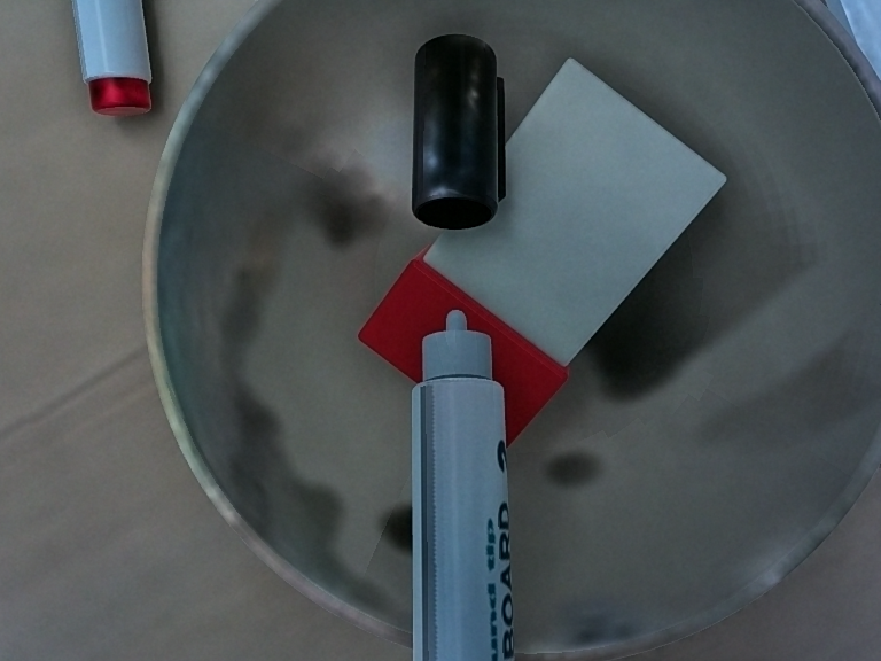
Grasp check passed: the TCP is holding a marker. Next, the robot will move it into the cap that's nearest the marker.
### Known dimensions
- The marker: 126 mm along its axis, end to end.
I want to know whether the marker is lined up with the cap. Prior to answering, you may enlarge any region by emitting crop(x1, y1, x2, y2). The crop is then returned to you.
crop(260, 170, 720, 630)
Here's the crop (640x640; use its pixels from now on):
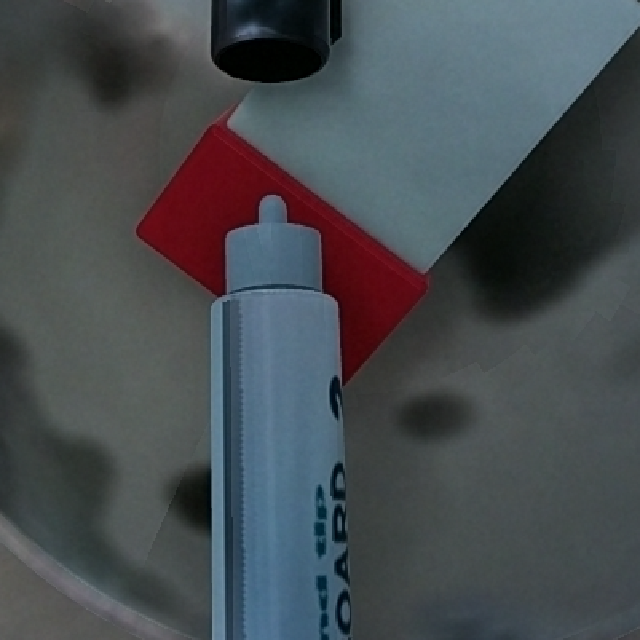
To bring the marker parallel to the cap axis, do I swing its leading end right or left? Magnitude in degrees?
Right, 1.5°
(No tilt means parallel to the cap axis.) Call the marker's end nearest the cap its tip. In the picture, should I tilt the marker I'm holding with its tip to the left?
No
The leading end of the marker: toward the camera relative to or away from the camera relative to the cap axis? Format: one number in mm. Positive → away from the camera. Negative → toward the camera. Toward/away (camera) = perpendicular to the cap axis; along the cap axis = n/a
1.8
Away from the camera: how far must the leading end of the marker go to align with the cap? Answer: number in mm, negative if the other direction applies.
-1.8
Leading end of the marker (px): (272, 195)
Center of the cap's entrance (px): (270, 62)
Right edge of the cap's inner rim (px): (322, 62)
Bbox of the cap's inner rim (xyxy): [219, 40, 321, 82]
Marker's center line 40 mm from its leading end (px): (280, 540)
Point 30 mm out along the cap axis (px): (269, 301)
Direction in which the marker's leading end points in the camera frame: [-0.02, -0.96, 0.29]
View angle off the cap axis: 66.1°
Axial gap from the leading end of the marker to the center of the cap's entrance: 16.6 mm
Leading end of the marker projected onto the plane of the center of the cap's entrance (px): (272, 67)
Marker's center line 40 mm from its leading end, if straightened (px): (270, 540)
